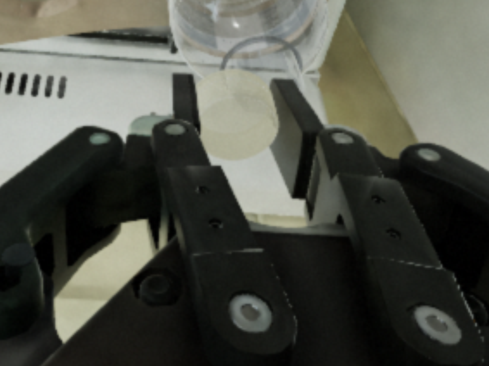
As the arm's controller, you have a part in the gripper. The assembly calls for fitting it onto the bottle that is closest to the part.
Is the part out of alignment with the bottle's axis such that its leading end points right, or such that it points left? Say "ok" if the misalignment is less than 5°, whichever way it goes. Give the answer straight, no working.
ok

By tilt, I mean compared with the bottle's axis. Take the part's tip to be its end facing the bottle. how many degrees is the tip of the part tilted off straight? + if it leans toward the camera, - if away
-7°

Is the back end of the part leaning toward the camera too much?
Yes

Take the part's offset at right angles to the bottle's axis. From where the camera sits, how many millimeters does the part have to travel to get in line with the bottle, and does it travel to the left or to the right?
12.3 mm, to the right
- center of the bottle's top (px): (266, 91)
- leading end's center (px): (230, 104)
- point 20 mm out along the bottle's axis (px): (277, 136)
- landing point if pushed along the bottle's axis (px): (229, 96)
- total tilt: 7°
